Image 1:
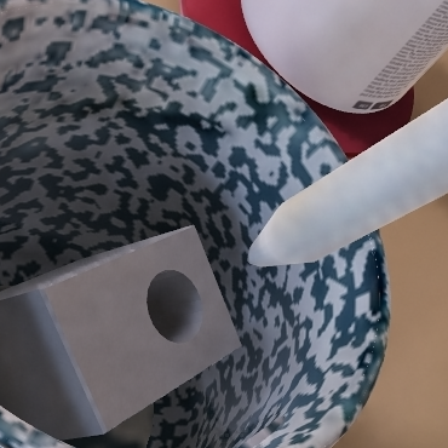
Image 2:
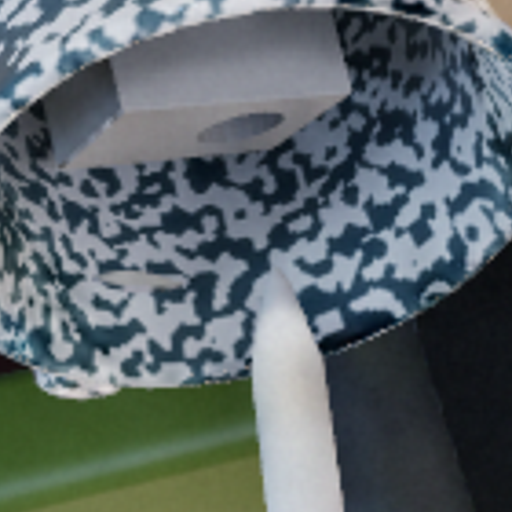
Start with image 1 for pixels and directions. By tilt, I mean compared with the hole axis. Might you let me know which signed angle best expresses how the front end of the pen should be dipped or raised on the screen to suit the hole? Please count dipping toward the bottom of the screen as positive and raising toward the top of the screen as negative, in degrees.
-8.3°

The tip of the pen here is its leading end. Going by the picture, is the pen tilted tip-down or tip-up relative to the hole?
tip-down

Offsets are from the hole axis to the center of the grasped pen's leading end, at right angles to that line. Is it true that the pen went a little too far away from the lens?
No

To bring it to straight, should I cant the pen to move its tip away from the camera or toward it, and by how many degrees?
Tip toward the camera, 15.4°

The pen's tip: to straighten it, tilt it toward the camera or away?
Toward, by 15.4°.

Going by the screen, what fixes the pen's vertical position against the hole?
Bring it lower

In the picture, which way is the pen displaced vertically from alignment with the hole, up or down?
Up
